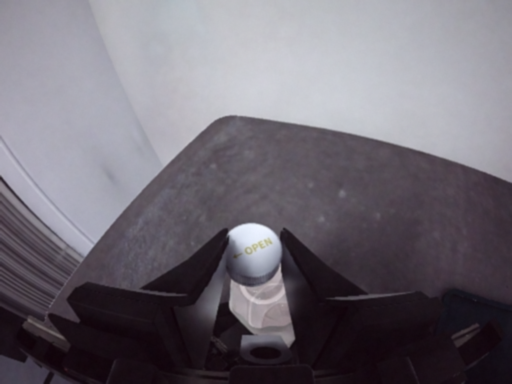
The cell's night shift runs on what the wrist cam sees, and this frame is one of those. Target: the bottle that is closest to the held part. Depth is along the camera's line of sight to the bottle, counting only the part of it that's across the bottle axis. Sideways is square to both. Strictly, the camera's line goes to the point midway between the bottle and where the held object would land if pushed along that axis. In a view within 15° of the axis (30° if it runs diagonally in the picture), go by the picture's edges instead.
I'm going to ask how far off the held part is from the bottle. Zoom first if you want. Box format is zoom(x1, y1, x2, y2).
zoom(180, 200, 290, 310)
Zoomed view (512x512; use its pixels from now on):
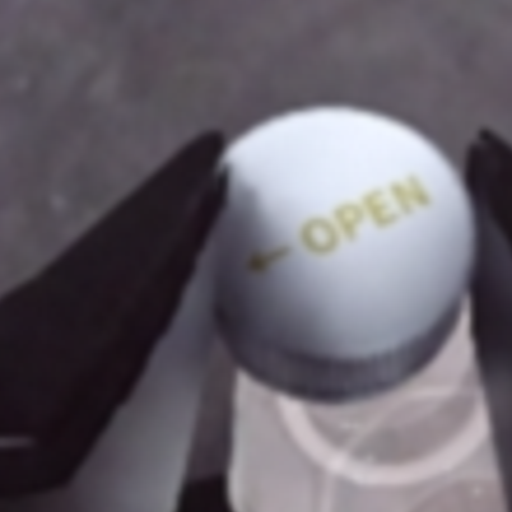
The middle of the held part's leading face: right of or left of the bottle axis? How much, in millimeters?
Left, 1.9 mm
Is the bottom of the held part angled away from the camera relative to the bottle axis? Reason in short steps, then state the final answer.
Bottom at [331, 281]
10 mm back along its center line: [334, 245]
If it were straight, that would be at [313, 243]
The difference has a component of 10.1 px towards the camera
At about 8.1 px/mm, that's 10.1 / 8.1 = 1.2 mm
Its upper end leans asin(1.2 / 10) = 7° that way, so its bottom points away from the camera
Answer: Yes
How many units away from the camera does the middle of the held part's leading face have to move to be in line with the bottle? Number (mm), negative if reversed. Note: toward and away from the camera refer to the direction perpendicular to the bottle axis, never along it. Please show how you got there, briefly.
Bottom at [331, 281], bottle at [375, 335]
Gap along the axis ≈ 11.3 mm
Pushed straight on, it lands at [350, 319]
Its miss has a component of 25.5 px away from the camera
Scale that way ≈ 7.31 px/mm
Offset = 25.5 / 7.31 = 3.5 mm
Answer: -3.5
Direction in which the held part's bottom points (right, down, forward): [-0.05, 0.64, 0.77]
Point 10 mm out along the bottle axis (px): [360, 303]
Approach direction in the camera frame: [0.18, 0.66, 0.73]
